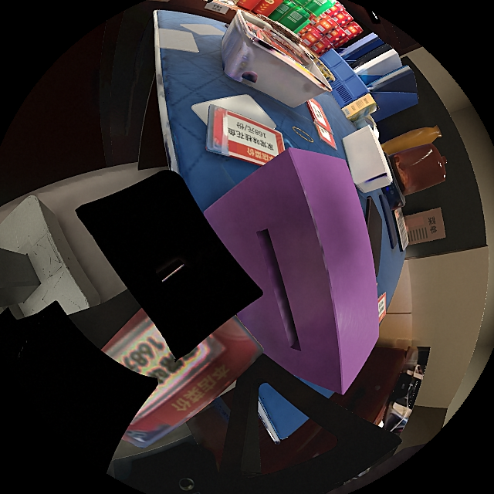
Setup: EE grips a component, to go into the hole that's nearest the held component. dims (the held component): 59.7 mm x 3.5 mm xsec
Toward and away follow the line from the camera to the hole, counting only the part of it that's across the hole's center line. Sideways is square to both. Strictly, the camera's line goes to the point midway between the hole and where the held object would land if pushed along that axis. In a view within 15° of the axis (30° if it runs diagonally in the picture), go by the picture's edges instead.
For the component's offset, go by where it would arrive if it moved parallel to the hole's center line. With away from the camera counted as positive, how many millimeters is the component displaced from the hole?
8 mm
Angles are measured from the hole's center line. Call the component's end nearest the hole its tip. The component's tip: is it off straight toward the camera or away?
Toward, by 11.4°.
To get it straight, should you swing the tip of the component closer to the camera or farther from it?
farther
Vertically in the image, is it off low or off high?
High
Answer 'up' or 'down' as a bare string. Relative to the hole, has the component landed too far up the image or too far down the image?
up
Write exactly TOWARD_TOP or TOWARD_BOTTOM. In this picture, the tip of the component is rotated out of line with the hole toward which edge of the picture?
TOWARD_TOP
